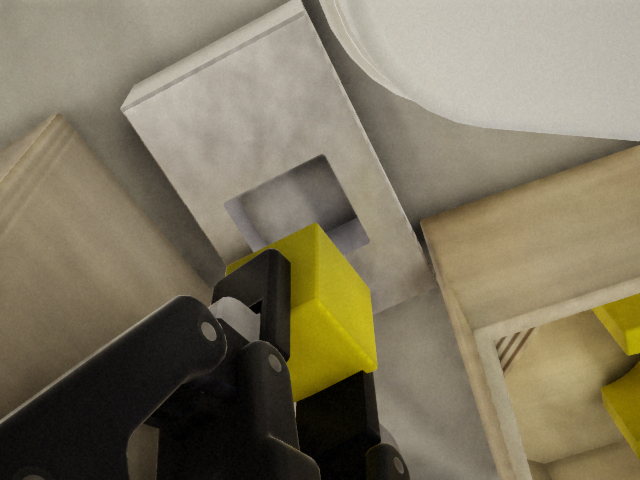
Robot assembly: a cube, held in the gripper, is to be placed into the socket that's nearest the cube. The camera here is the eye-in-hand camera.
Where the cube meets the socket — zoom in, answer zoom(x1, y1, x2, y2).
zoom(40, 120, 400, 480)
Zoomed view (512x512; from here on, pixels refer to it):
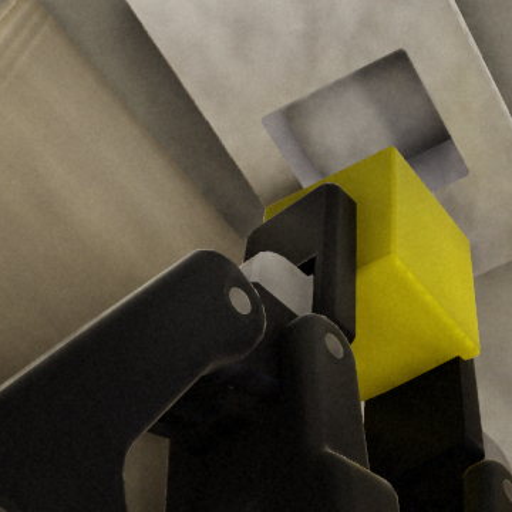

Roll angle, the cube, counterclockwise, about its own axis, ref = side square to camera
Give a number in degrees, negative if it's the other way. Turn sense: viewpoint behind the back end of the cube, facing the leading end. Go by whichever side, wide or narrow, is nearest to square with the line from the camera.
33.6

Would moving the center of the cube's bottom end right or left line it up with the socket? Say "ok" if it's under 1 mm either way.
Right

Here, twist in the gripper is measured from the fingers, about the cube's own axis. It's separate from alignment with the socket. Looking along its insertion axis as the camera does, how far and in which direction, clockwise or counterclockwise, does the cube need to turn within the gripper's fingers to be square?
It needs to turn 6.4° counterclockwise in the fingers.

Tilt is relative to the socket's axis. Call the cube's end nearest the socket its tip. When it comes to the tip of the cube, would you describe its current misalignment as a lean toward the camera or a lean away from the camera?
Toward

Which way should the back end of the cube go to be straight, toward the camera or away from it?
Toward the camera, by 10.8°.

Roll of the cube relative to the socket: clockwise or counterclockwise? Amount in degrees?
Counterclockwise, 5.9°

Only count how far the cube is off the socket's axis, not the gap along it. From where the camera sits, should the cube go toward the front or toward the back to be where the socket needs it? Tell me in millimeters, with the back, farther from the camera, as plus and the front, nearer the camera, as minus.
-13 mm

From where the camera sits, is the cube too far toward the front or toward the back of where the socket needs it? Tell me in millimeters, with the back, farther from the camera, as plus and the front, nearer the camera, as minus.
+13 mm

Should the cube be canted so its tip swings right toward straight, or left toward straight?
Left

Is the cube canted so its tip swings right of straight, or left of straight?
Right

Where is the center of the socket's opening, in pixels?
(367, 147)

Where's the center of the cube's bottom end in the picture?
(368, 223)

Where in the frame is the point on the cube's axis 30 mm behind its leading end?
(366, 339)

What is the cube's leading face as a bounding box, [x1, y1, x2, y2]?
[263, 141, 470, 294]

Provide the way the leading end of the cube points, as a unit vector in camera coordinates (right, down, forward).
[-0.01, -0.64, 0.77]

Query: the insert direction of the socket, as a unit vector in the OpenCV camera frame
[-0.08, -0.48, 0.88]

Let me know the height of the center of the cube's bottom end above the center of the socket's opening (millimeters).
7 mm

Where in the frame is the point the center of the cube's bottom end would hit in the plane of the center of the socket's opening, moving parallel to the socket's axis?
(366, 205)

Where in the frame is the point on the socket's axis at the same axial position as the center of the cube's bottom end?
(369, 164)
